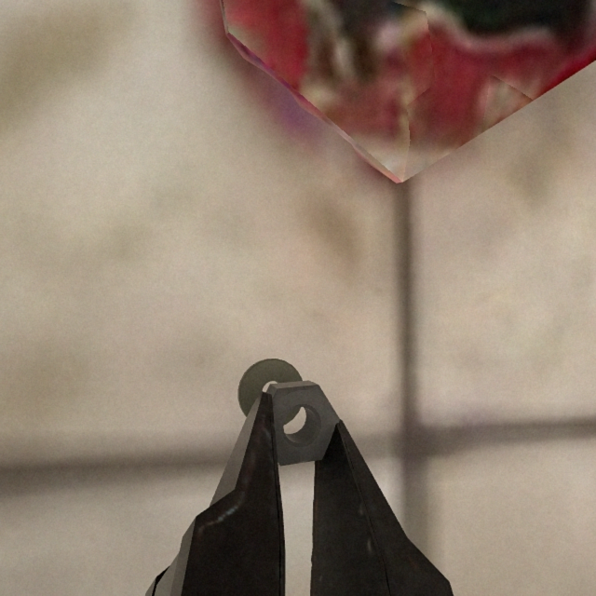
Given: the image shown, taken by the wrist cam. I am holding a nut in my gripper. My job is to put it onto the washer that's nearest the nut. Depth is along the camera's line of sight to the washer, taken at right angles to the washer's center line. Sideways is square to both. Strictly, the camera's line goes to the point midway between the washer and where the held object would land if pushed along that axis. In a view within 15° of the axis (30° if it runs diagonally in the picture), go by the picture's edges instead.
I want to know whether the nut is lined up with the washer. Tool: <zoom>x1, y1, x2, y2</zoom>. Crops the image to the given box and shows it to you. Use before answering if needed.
<zoom>180, 360, 370, 550</zoom>
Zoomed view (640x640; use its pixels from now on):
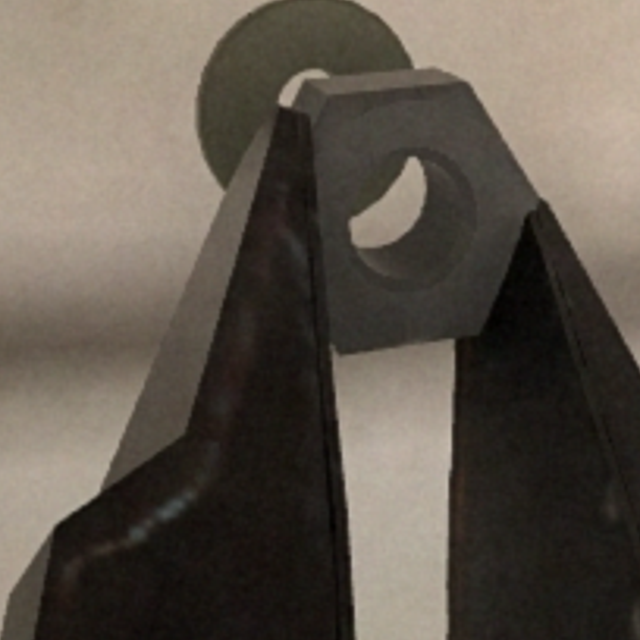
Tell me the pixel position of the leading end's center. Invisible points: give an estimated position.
[371, 189]
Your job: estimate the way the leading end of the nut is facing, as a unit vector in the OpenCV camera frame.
[-0.30, 0.05, 0.95]
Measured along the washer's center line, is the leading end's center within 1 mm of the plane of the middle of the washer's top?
no
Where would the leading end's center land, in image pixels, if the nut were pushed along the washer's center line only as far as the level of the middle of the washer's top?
[332, 175]
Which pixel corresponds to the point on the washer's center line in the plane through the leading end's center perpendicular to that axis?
[352, 118]
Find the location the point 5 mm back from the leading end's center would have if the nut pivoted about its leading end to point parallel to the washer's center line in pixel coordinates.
[399, 199]
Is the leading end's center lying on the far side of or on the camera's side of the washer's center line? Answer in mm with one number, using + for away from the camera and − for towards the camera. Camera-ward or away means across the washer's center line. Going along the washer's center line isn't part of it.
+2.6
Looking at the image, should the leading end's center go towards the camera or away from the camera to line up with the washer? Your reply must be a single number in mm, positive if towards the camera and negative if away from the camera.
+2.6
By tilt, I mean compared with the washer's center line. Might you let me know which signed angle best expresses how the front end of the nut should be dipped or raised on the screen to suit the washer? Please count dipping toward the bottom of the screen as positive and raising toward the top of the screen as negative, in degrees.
+6°
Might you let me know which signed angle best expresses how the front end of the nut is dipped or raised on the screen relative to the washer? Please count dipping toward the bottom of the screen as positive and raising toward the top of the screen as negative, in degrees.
-6°
